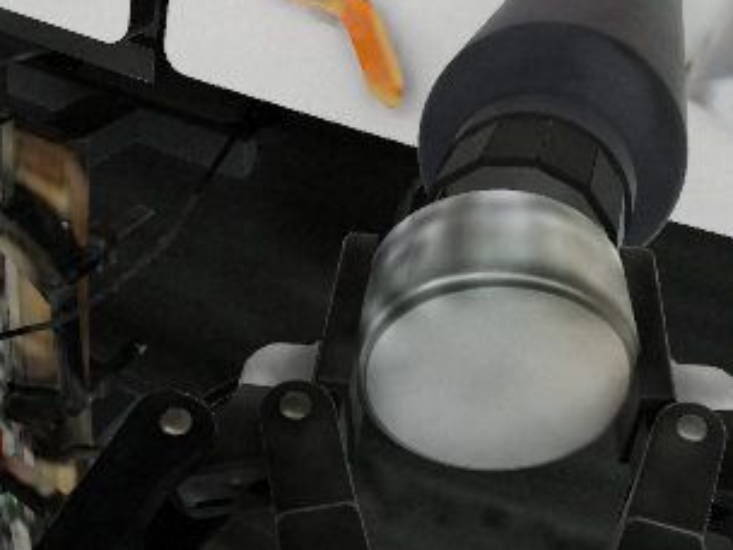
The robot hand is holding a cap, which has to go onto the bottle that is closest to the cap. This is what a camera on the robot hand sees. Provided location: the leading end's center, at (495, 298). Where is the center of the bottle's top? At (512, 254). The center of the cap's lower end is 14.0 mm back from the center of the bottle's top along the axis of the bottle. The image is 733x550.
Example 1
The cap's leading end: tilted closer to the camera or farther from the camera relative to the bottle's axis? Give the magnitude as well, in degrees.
Closer, 3 deg

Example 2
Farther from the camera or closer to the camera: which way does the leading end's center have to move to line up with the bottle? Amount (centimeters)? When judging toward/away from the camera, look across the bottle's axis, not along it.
Closer, 0.2 cm

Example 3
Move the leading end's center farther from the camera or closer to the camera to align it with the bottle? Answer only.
Closer

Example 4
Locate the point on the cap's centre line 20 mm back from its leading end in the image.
(497, 370)

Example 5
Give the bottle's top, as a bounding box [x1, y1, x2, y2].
[410, 157, 618, 341]

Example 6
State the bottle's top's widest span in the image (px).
211 px

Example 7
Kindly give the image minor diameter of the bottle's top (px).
179 px

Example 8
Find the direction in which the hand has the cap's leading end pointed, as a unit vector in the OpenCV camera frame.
[0.02, -0.41, 0.91]

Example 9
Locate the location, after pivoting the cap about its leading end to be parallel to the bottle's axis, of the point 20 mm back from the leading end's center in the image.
(471, 357)

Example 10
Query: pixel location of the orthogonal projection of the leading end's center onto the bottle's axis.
(499, 289)

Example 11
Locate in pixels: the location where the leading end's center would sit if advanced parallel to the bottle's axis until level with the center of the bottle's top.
(509, 263)

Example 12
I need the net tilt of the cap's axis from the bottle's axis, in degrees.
15 deg
